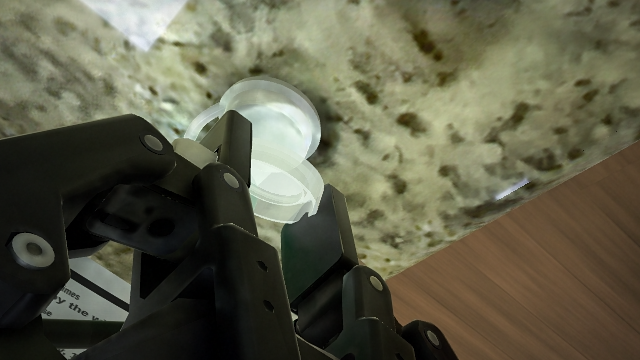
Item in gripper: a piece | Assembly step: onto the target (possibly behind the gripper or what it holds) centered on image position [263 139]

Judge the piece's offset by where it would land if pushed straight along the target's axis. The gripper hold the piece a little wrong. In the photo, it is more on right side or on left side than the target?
Right side
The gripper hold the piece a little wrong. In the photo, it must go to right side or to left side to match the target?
Left side
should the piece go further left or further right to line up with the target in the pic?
further left
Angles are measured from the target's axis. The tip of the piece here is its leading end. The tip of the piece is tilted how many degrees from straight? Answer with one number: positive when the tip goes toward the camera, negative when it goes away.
+18.5°
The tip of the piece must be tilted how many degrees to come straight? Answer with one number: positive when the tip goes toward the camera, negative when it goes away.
-18.5°
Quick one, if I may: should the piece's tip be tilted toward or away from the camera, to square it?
Away
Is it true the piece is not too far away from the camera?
No
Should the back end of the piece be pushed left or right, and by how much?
Right, 3.6°
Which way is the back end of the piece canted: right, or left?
It's canted left.
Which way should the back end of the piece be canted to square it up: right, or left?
It should be canted right.
